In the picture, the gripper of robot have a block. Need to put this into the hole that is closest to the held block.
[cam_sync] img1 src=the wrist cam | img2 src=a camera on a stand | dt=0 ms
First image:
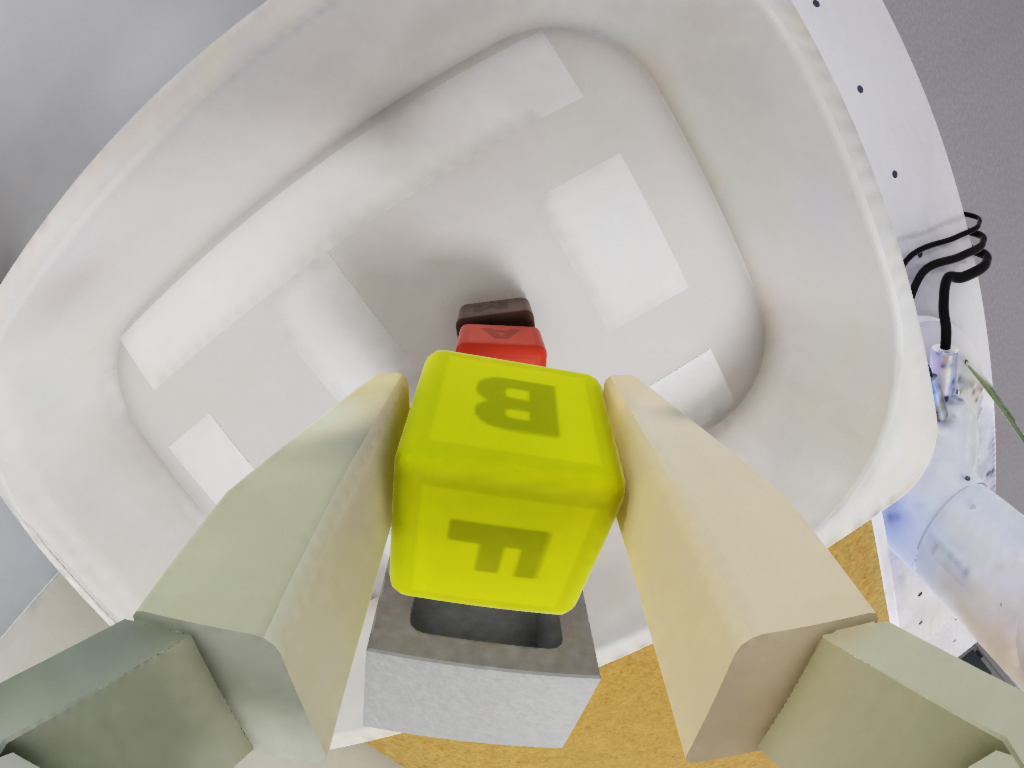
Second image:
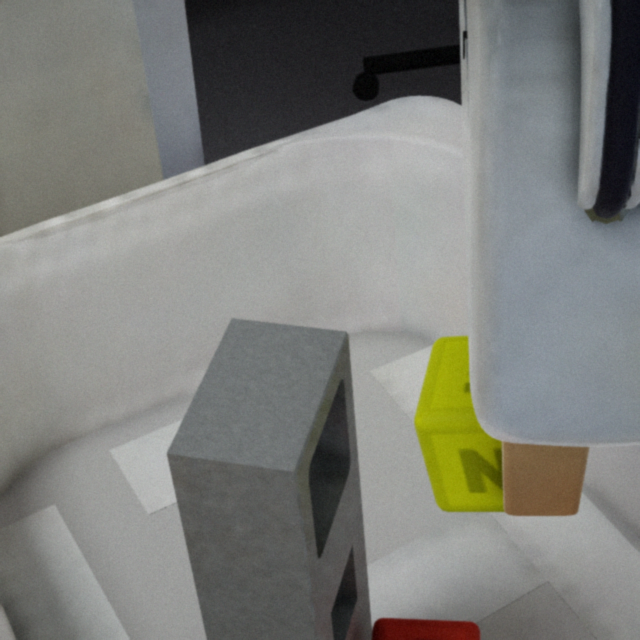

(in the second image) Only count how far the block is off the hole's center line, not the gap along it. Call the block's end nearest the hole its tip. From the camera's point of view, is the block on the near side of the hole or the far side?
The near side.
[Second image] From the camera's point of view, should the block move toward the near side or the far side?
Toward the far side.
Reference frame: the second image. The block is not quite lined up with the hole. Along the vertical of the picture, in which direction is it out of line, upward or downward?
Upward
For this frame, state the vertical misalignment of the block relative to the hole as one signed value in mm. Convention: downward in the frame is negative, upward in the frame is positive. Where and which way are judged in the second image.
+15.4 mm
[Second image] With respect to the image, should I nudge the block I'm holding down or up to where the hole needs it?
down
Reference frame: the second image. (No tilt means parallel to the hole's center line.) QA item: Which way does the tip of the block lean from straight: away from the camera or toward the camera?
The tip leans 7° away from the camera.
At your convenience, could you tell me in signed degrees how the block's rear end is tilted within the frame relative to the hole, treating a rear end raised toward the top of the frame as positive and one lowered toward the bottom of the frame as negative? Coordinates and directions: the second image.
+8°
